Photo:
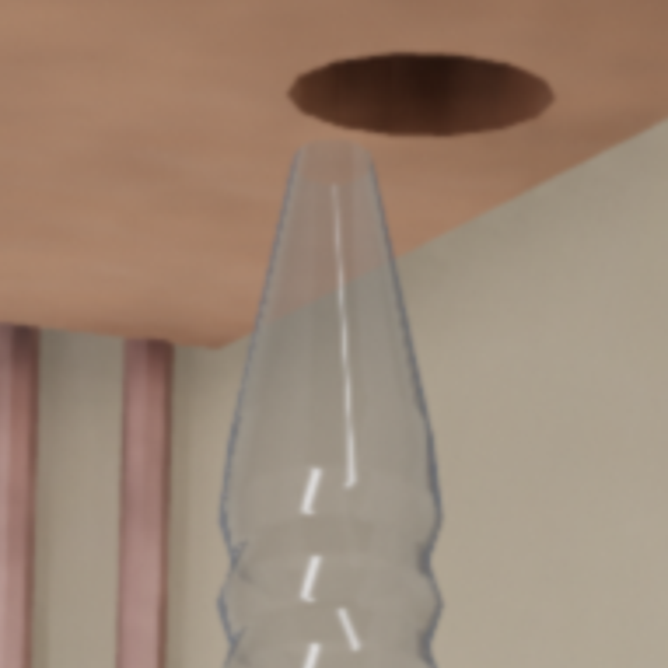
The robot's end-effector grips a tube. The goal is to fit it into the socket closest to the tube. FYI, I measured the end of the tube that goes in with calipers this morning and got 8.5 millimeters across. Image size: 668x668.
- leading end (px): (332, 161)
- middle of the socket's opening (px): (421, 96)
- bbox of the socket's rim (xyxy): [289, 53, 554, 135]
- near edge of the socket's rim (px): (424, 53)
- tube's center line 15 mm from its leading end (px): (331, 458)
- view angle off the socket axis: 73 degrees
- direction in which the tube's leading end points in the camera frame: [0.00, -0.94, 0.34]
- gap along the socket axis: 2.5 mm
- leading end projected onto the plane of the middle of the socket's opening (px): (333, 106)

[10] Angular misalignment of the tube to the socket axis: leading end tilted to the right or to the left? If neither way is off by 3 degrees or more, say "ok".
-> ok

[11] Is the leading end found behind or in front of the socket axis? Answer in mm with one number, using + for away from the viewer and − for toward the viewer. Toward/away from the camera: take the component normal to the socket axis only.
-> 1.6

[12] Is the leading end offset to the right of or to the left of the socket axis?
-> left

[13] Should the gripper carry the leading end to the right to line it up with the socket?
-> yes

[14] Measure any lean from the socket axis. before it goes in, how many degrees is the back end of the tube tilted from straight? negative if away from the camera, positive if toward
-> +18°
